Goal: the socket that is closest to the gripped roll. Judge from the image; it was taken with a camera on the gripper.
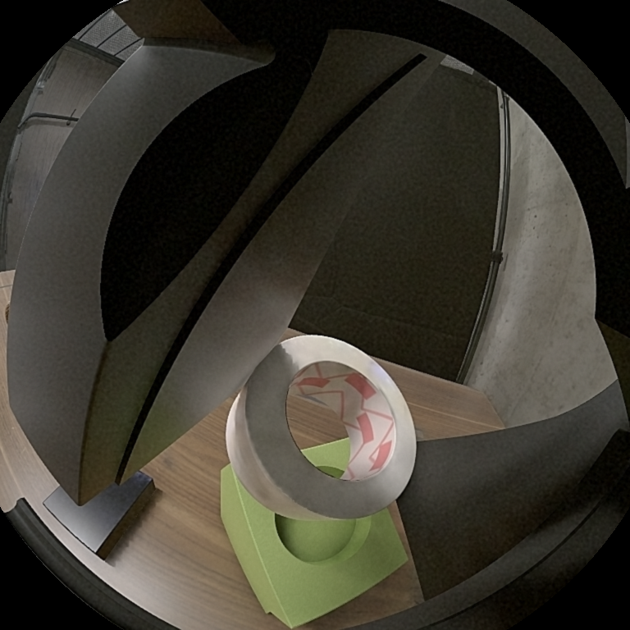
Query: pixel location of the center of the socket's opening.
(327, 515)
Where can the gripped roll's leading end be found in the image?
(307, 440)
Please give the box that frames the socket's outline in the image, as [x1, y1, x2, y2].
[274, 465, 371, 565]
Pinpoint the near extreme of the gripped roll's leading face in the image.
(225, 444)
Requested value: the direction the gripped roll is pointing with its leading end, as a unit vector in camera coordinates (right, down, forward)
[-0.48, 0.64, 0.60]
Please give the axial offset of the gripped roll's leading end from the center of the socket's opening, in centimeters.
5.47 cm
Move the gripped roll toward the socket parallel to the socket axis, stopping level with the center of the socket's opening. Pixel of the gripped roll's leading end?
(265, 463)
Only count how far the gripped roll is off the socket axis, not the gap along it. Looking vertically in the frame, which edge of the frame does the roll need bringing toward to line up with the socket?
The bottom edge
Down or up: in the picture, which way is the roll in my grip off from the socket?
up
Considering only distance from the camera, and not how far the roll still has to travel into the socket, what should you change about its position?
Move it farther from the camera
